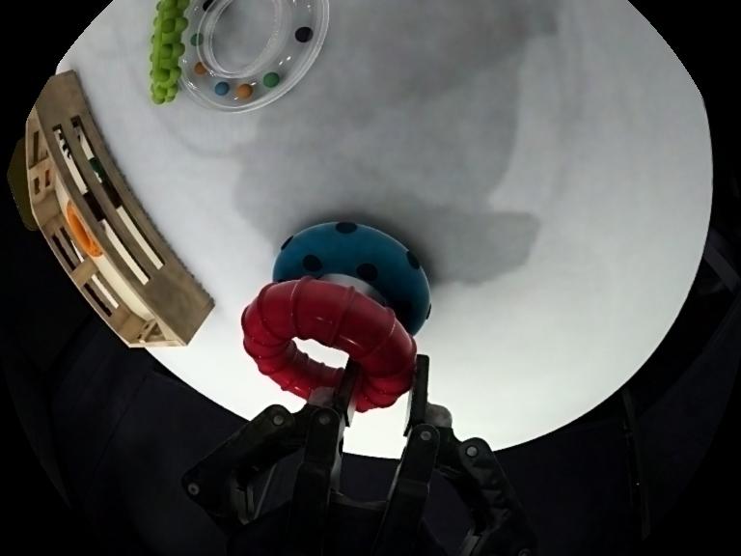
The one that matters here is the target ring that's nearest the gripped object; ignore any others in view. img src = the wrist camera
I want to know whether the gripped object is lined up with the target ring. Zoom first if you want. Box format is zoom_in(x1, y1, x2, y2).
zoom_in(230, 160, 480, 410)
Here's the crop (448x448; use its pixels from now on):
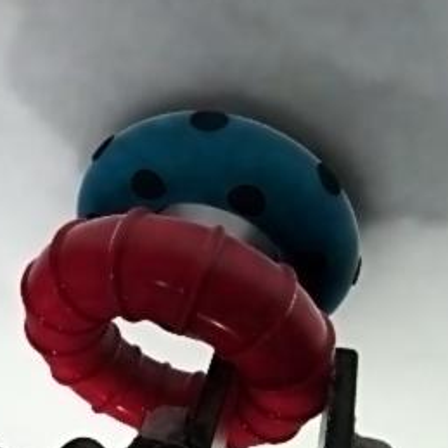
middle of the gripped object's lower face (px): [185, 315]
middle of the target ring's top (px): [200, 278]
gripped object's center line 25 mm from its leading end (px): [160, 380]
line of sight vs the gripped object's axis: 53°
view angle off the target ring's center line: 52°
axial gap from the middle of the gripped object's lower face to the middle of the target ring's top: 9.9 mm
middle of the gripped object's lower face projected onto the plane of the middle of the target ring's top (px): [194, 291]
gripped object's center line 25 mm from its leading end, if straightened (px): [161, 383]
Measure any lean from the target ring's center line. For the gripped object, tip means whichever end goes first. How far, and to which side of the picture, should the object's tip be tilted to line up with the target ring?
2° to the left
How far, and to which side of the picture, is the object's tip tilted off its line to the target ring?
2° to the right
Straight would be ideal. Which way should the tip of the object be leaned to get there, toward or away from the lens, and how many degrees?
Toward the lens, 3°
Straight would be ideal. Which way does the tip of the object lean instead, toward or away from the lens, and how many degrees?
Away from the lens, 3°
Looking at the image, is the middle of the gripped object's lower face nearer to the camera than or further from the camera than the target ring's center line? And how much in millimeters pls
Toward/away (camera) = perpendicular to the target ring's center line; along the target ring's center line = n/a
further, 7.7 mm
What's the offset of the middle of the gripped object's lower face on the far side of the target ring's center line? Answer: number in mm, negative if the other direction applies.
7.7
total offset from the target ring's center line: 7.7 mm
